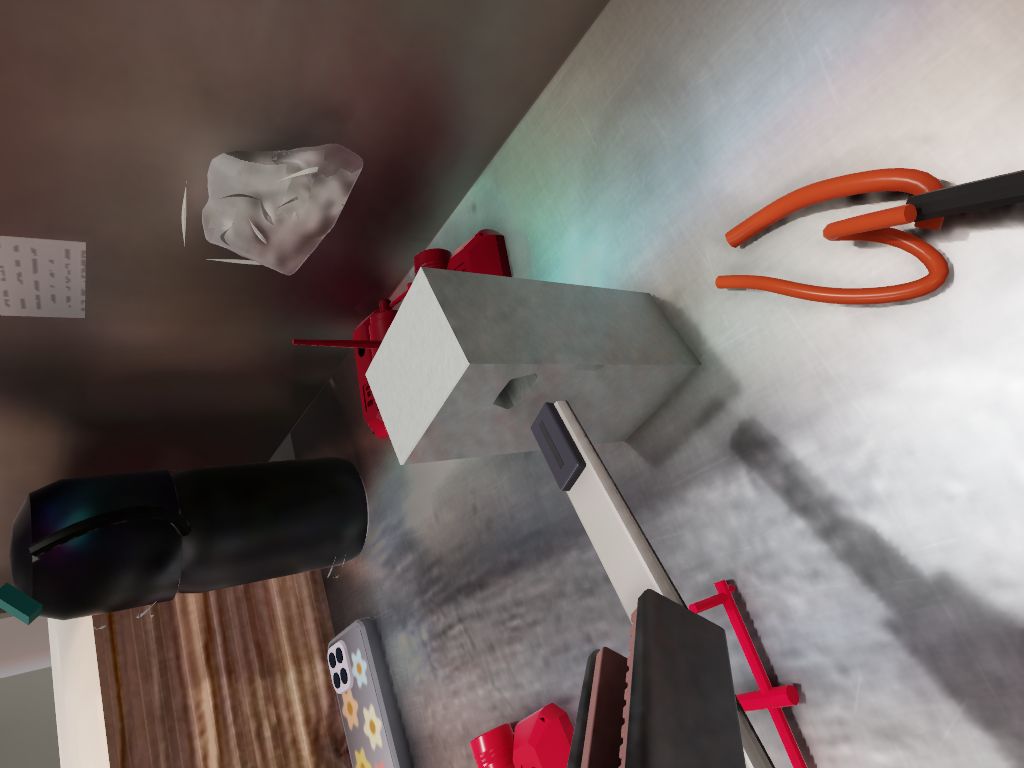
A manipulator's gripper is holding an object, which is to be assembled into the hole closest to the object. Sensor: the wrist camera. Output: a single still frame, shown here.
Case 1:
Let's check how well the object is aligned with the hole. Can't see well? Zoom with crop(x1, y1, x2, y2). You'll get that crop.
crop(430, 310, 770, 650)
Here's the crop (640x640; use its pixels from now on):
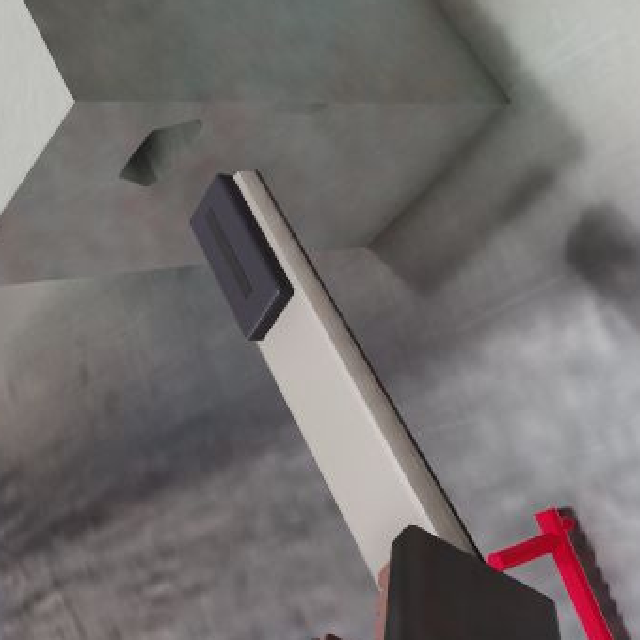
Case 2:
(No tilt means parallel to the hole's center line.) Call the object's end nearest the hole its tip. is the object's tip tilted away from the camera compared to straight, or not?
yes
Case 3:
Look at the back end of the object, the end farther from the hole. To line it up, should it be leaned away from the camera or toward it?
Away
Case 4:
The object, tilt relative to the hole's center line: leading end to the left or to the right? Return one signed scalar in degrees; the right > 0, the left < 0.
1
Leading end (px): (221,200)
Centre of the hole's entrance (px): (157,154)
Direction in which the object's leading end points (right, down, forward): [-0.31, -0.64, 0.70]
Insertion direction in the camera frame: [-0.41, -0.77, 0.49]
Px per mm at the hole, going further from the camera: 2.7
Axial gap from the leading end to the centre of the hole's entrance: 14.1 mm
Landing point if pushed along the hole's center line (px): (186,137)
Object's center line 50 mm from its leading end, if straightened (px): (363,459)
